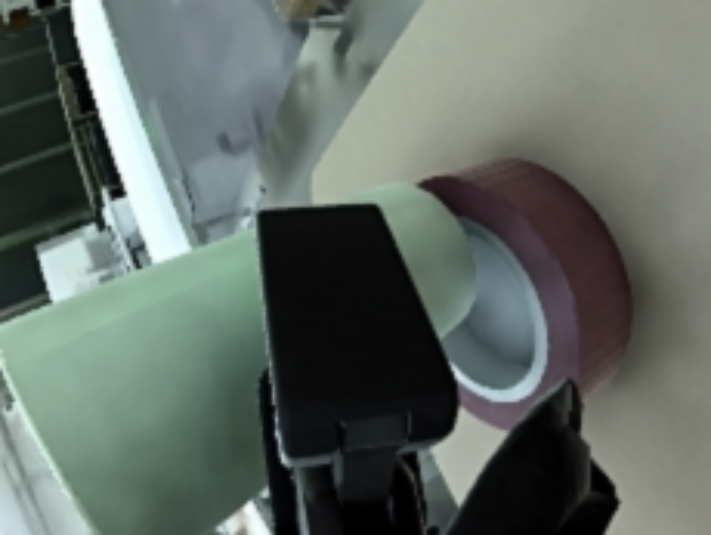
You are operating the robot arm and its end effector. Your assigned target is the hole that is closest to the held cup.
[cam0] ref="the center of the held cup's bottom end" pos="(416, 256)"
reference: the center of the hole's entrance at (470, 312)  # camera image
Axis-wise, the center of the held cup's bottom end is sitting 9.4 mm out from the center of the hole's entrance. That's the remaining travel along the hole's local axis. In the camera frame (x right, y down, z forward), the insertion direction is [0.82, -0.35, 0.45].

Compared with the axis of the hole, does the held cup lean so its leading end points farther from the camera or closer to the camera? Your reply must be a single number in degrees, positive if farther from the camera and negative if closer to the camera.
+8
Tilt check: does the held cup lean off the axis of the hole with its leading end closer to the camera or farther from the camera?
farther
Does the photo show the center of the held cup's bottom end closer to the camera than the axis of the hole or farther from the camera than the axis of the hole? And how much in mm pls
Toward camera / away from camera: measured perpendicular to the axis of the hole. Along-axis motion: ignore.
Hard to tell from this view: somewhere between 1.0 mm farther and 11.0 mm farther. I'd look again from closer, or from another side.
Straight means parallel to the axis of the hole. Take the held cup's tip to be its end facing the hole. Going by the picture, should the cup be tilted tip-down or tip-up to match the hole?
tip-down
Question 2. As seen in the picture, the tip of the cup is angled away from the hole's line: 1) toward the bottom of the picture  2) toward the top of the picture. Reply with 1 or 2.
2
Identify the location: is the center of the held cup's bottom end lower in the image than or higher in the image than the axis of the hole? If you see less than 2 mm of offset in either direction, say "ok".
higher
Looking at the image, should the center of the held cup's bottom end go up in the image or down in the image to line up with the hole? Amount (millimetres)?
down, 31.0 mm
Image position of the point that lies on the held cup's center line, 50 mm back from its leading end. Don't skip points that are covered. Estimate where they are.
(327, 307)
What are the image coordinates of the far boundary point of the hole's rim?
(428, 327)
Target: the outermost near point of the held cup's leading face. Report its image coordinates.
(464, 227)
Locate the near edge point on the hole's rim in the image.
(524, 293)
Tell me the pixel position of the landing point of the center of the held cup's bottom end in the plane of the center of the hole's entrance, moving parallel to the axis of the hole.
(433, 249)
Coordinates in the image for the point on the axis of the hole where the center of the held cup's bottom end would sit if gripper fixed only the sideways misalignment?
(453, 321)
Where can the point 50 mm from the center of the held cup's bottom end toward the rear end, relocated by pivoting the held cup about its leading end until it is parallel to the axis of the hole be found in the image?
(313, 299)
